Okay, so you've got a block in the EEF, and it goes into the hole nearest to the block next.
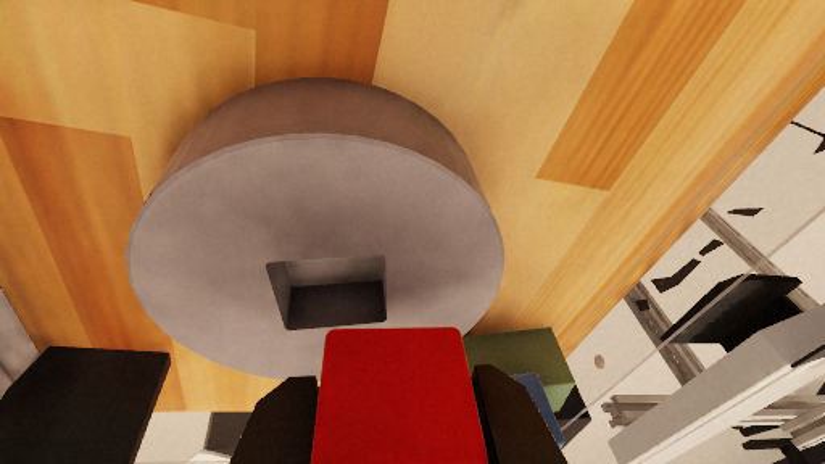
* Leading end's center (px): [392, 361]
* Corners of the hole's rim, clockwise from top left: [264, 262], [385, 254], [386, 322], [285, 331]
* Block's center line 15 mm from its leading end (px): [394, 424]
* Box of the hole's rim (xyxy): [264, 254, 386, 331]
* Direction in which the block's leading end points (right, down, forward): [-0.07, -0.65, 0.76]
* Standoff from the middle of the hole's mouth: 22.9 mm
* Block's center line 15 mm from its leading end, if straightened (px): [398, 424]
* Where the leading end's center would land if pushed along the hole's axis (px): [384, 289]
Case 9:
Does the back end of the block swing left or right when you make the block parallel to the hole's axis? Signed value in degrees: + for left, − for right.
-4
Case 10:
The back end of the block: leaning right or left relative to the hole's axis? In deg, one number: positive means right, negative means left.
-4
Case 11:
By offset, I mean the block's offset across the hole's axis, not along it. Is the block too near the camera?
Yes
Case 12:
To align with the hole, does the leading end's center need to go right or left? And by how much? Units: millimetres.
15.0 mm left
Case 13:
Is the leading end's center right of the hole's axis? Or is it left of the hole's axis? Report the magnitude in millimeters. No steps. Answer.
15.0 mm right
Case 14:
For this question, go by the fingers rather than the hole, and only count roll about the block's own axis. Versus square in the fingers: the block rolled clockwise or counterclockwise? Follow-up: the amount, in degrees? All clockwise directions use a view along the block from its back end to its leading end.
2° clockwise
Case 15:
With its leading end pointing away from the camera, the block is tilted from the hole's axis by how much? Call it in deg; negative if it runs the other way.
+1
